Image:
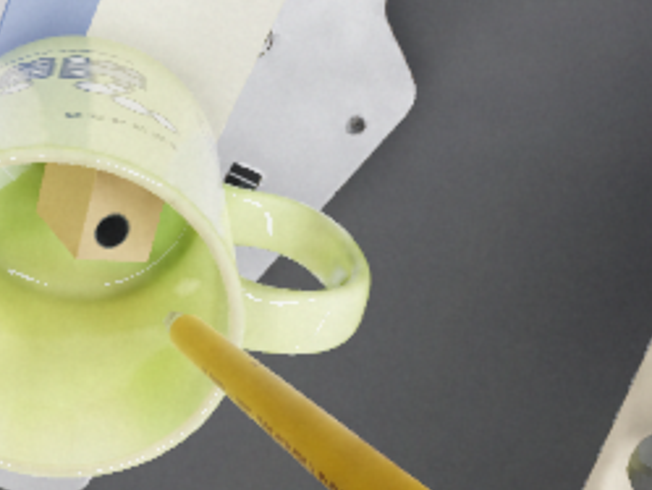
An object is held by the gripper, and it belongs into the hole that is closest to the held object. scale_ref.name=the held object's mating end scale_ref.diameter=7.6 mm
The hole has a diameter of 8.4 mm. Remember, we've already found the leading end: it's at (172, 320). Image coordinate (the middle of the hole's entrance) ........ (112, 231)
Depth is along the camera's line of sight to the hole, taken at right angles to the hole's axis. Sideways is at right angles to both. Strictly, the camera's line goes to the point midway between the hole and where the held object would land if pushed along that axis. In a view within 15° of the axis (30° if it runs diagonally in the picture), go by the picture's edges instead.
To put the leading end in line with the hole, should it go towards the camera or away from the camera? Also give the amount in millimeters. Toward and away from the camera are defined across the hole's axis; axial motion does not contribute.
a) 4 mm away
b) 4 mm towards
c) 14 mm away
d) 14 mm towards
a
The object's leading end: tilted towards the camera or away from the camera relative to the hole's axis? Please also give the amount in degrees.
23° away
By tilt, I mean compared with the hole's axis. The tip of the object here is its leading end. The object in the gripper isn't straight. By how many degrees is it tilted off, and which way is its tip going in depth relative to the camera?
23°, tip away from the camera
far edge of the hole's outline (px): (121, 241)
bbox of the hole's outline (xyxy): [96, 215, 127, 246]
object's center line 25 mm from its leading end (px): (207, 349)
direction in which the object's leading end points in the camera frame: [-0.23, -0.24, 0.94]
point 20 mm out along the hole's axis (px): (147, 269)
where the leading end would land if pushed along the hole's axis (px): (92, 230)
